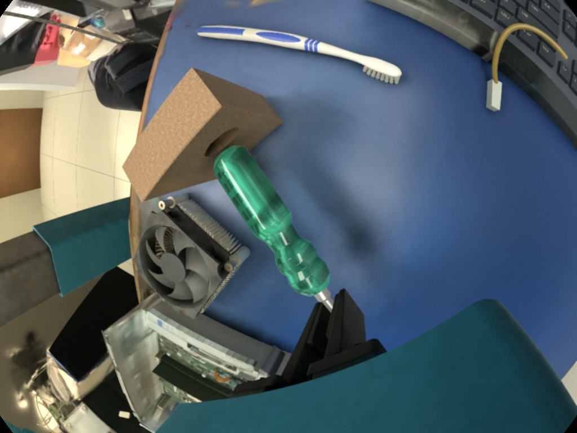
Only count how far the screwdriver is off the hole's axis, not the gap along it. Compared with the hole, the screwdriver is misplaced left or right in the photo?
Left
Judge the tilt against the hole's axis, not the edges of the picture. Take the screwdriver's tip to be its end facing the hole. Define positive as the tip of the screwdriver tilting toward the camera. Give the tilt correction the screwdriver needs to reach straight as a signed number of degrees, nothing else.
4
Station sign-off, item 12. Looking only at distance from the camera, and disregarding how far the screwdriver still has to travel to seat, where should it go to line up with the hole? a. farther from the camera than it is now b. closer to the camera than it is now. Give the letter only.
b
